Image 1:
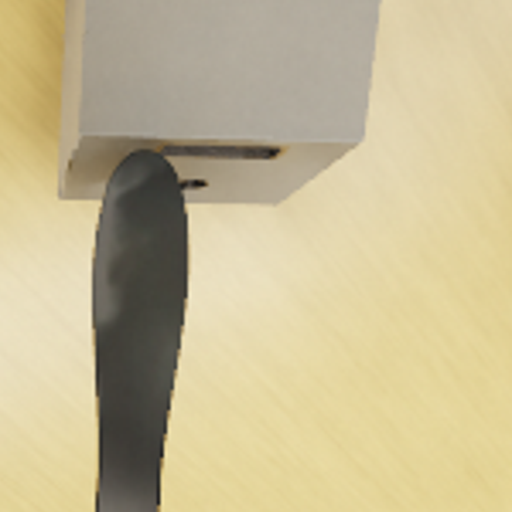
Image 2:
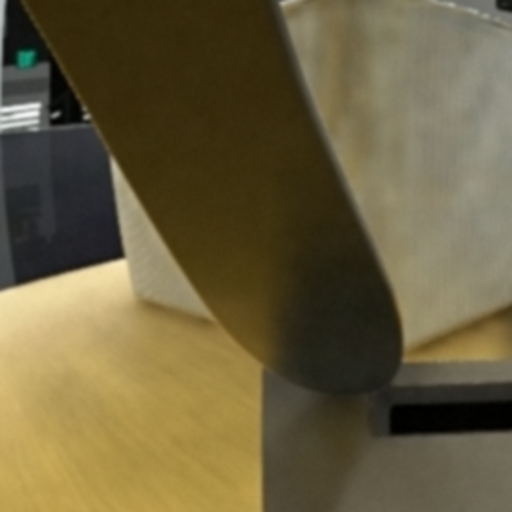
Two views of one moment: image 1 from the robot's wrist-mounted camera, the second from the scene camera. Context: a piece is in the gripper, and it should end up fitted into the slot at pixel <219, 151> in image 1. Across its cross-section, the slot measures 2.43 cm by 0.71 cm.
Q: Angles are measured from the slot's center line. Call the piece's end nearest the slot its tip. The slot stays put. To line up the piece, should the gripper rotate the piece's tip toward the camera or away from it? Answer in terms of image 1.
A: Rotate the tip 7° toward the camera.
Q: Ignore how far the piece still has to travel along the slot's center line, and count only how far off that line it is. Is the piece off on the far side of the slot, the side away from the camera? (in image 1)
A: No
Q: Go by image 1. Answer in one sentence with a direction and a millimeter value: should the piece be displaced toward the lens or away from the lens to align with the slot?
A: It should be displaced 6.4 mm away from the lens.
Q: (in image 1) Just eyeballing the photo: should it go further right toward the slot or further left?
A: It should go further right.
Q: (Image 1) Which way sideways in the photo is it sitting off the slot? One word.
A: left
